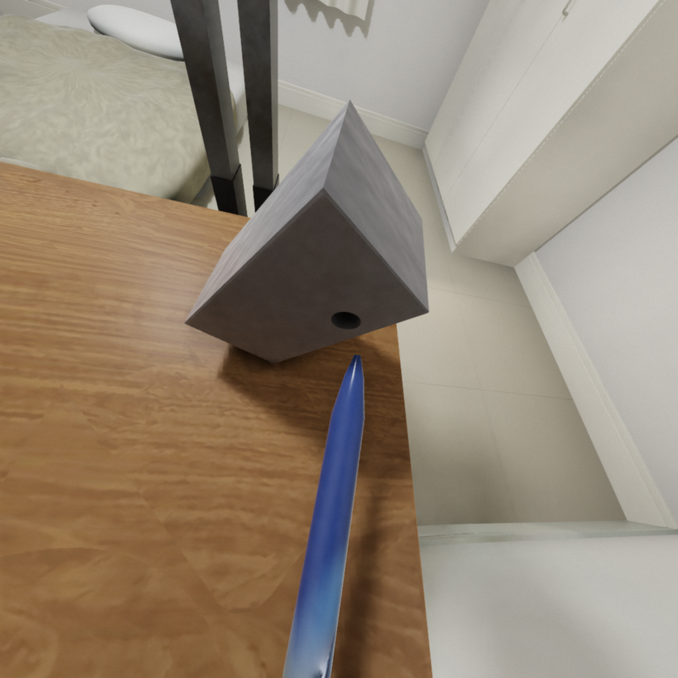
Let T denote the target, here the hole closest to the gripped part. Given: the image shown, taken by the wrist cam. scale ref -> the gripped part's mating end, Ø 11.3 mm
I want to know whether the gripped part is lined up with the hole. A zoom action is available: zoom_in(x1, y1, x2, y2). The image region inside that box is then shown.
zoom_in(260, 220, 490, 450)
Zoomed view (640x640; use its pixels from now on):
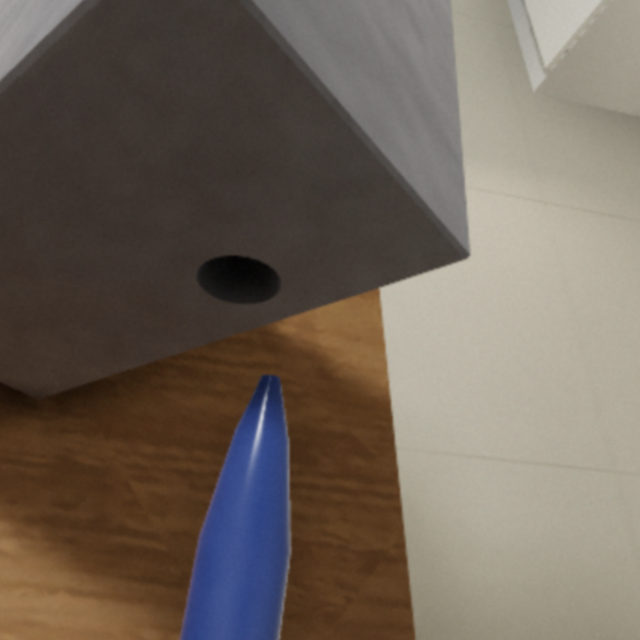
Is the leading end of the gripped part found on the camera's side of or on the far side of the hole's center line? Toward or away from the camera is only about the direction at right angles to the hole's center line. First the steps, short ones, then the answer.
Leading end at [271, 377], hole at [238, 281]
Gap along the axis ≈ 16.0 mm
Pushed straight in, it lands at [281, 275]
Its miss has a component of 10.4 px towards the camera
Scale that way ≈ 3.92 px/mm
Offset = 10.4 / 3.92 = 2.7 mm
Answer: Camera's side
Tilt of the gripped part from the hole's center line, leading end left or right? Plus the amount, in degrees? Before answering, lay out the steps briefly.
Leading end at [271, 377]
20 mm back along its center line: [245, 536]
If it were straight, that would be at [255, 533]
The difference has a component of 8.1 px left
At about 8.53 px/mm, that's 8.1 / 8.53 = 0.9 mm
Its back end leans asin(0.9 / 20) = 3° that way, so its leading end points right
Answer: Right, 3°
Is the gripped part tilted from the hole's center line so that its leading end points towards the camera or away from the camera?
Towards
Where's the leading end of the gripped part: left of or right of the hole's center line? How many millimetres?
Right, 6.0 mm
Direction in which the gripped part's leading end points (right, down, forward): [0.18, -0.94, 0.28]
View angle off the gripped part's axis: 77°
